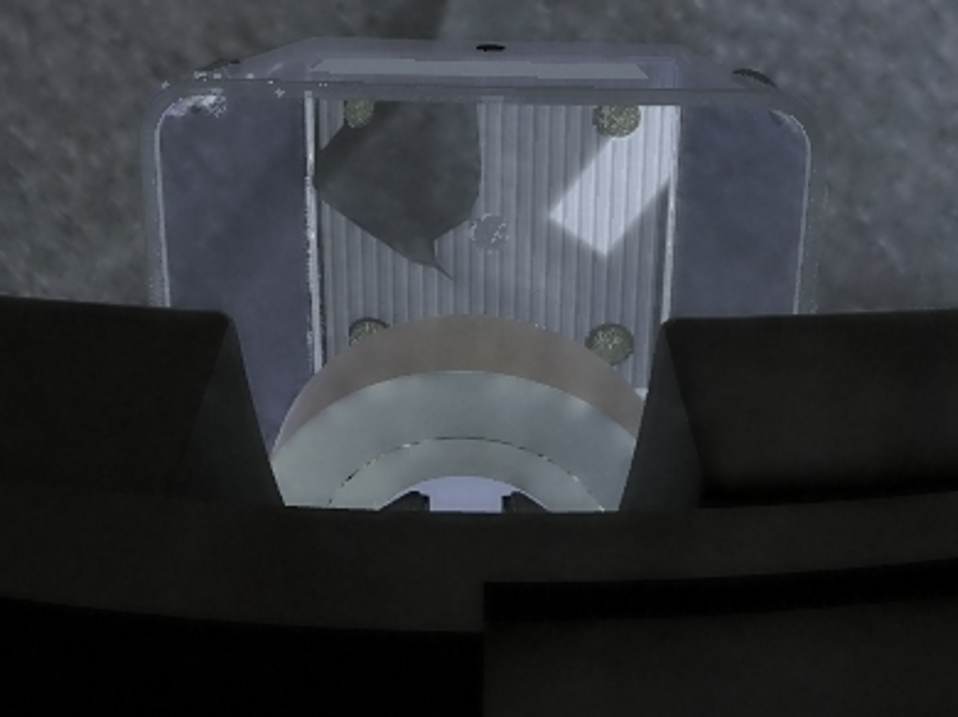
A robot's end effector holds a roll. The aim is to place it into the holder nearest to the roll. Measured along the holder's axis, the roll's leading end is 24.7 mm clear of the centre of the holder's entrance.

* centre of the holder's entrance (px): (478, 402)
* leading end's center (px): (470, 492)
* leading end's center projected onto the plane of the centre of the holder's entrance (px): (476, 405)
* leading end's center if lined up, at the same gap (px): (472, 489)
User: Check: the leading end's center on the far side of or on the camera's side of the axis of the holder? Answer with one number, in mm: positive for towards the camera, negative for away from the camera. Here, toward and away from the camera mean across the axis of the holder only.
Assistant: -0.5
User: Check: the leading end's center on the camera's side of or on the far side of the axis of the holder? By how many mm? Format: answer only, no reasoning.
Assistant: far side, 0.5 mm
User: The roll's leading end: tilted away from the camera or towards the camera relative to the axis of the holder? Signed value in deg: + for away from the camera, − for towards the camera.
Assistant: +3
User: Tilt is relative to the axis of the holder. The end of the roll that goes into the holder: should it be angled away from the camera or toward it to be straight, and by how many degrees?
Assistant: Toward the camera, 3°
